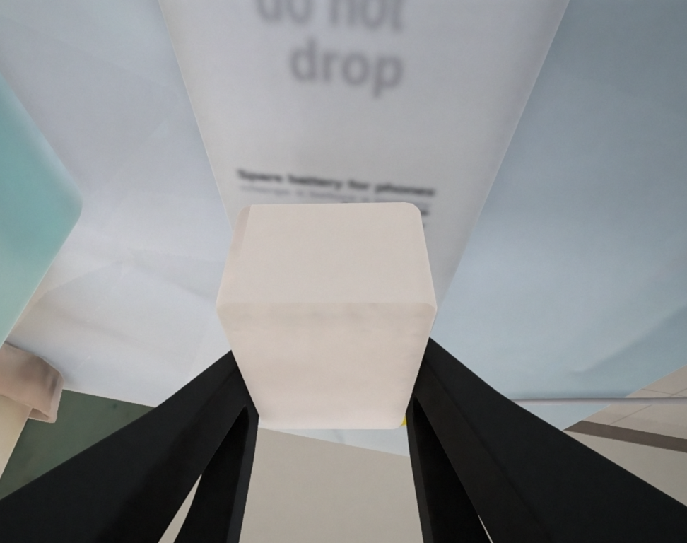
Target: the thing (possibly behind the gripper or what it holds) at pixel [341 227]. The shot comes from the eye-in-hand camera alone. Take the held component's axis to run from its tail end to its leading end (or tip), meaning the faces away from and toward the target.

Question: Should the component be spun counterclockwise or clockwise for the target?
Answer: Clockwise

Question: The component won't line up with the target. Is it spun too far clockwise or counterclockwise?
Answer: It's spun 2° too far counterclockwise.

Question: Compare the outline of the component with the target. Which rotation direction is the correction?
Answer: Clockwise

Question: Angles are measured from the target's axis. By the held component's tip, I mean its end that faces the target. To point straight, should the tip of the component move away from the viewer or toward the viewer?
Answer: toward

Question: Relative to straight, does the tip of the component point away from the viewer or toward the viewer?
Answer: away

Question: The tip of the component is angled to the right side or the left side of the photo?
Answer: It is angled to the left side.

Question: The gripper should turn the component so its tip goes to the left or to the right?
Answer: So the tip goes to the right.

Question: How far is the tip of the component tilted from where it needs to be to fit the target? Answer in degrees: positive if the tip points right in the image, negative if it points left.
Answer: -8°
